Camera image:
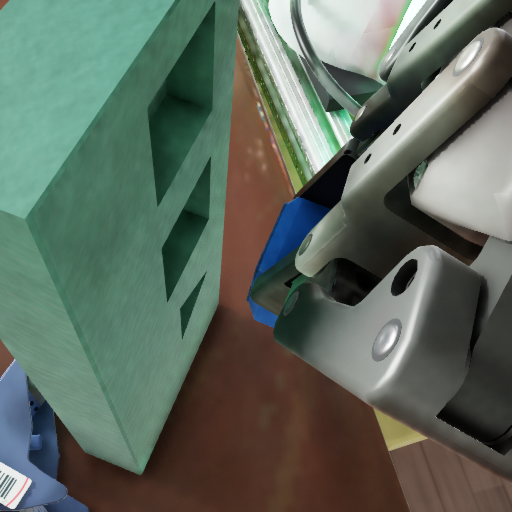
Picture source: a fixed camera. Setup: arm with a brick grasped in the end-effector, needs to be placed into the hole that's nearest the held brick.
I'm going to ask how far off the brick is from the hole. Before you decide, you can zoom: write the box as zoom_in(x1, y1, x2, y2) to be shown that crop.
zoom_in(90, 50, 370, 330)
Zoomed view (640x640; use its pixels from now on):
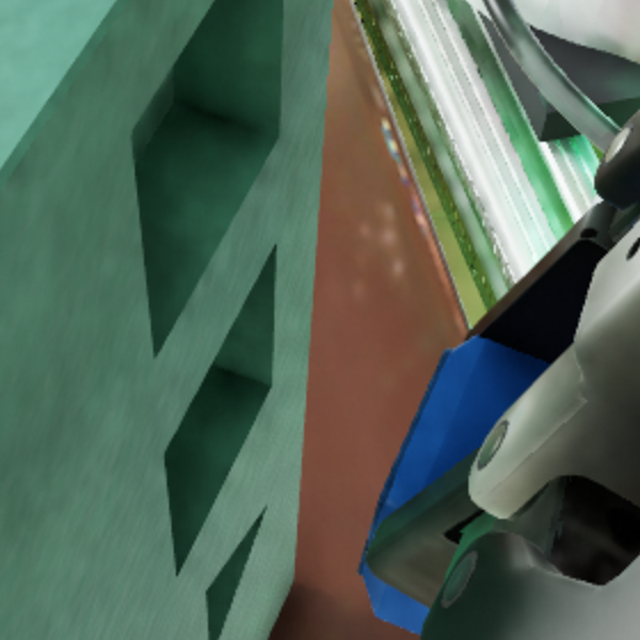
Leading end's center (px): (400, 462)
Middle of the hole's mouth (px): (224, 415)
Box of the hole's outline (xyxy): [163, 241, 276, 578]
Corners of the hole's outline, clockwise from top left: (276, 241), (272, 386), (176, 578), (163, 454)
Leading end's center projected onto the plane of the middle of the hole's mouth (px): (226, 398)
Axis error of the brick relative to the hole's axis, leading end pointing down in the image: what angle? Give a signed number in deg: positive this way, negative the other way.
-2
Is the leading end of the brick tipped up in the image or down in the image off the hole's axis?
Up
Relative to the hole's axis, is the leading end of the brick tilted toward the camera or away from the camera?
Toward
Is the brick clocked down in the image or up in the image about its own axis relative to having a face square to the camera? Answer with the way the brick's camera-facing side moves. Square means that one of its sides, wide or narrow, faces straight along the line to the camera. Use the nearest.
Up
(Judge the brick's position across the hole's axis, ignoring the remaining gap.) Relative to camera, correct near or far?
Far
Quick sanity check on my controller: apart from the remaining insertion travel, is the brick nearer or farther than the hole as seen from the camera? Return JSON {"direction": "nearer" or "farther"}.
{"direction": "nearer"}
